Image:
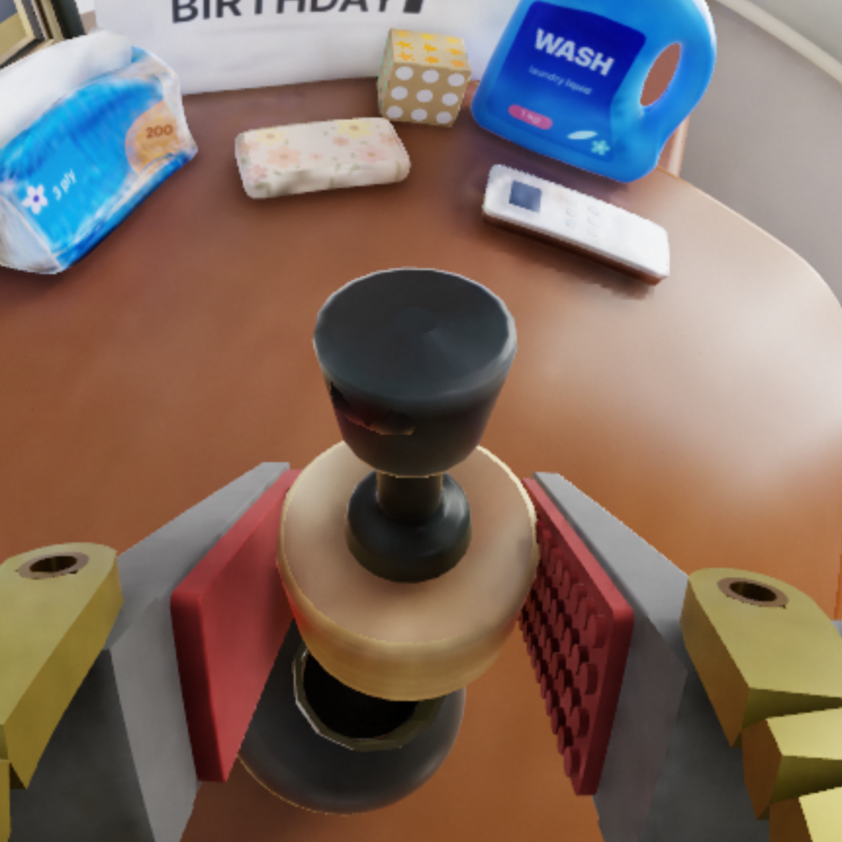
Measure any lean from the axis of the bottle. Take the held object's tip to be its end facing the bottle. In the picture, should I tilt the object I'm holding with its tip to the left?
Yes
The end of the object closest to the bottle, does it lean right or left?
It leans right.
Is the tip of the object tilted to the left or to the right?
The tip is tilted to the right.
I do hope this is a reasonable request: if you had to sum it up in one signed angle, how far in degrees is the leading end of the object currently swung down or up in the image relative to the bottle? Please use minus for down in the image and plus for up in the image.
-14°
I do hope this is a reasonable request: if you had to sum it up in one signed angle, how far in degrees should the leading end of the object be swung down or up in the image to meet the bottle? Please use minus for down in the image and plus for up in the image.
+14°
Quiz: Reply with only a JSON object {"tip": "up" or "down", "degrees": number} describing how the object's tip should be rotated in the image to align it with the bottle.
{"tip": "up", "degrees": 14}
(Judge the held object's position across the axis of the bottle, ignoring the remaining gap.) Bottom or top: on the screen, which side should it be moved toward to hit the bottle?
bottom
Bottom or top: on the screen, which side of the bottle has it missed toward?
top
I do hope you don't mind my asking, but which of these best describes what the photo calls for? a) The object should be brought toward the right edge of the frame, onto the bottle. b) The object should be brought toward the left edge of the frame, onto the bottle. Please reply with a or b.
b
